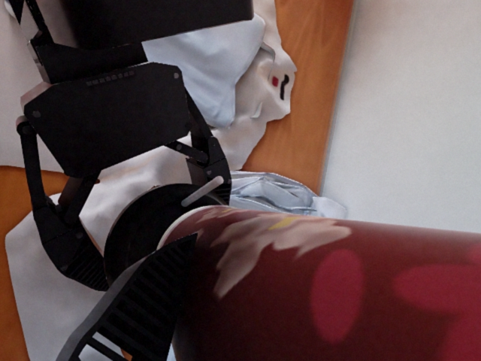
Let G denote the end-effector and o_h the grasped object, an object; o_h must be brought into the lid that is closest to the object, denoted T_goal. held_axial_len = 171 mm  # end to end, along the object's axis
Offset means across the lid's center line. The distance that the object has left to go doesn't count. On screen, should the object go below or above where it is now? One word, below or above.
below
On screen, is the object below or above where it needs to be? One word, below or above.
above
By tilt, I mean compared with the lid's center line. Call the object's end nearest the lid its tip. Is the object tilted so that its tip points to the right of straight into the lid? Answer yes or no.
yes
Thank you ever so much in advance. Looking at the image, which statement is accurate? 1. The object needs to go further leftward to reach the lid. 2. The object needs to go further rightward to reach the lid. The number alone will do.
1
